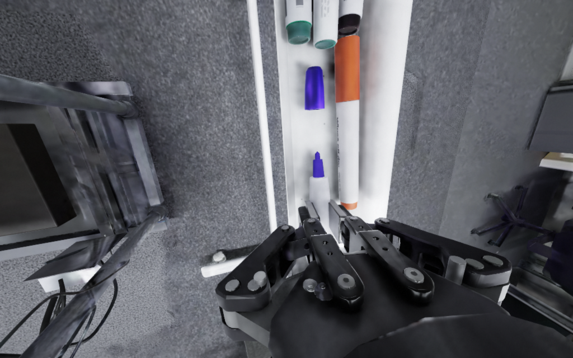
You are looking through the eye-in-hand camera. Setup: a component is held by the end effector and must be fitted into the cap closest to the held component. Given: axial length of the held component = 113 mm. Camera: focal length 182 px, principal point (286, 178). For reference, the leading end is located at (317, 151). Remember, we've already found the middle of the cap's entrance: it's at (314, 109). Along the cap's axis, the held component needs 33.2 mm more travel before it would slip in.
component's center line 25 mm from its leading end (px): (318, 180)
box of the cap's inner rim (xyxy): [306, 108, 322, 110]
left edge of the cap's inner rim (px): (306, 110)
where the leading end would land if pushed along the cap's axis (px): (316, 109)
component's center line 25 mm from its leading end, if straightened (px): (317, 179)
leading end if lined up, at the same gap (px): (315, 152)
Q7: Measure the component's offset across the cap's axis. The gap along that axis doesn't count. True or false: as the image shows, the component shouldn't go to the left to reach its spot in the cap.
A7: False
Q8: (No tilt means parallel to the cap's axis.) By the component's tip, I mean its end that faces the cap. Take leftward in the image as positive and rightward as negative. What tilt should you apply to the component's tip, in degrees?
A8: -3°
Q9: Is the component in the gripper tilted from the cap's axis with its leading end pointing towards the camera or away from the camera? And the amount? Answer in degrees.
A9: 8° away
